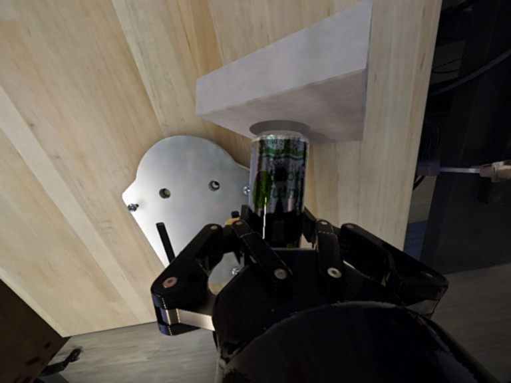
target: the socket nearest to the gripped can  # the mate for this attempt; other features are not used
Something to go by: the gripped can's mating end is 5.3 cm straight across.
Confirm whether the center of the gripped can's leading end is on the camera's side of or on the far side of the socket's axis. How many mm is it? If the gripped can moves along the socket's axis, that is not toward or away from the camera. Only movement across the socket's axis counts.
Can't tell exactly from this view: somewhere between 3 mm to the far side and 16 mm to the far side. I'd look again from closer, or from another side.

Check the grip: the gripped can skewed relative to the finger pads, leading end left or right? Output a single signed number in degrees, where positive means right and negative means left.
+2

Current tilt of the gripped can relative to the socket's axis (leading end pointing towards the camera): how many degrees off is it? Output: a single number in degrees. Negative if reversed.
+1

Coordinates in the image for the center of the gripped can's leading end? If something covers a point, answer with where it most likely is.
(280, 136)

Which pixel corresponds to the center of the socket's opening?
(279, 131)

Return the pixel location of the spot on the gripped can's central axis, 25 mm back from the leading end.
(278, 163)

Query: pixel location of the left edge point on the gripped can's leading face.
(255, 136)

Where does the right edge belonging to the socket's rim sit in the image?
(310, 131)

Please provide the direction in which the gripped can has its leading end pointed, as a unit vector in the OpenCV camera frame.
[0.05, -0.99, -0.10]

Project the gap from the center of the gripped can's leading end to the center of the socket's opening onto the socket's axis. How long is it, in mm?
4 mm

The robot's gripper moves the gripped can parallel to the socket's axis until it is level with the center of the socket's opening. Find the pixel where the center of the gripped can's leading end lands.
(280, 132)

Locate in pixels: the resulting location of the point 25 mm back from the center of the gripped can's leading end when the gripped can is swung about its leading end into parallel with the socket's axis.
(278, 163)
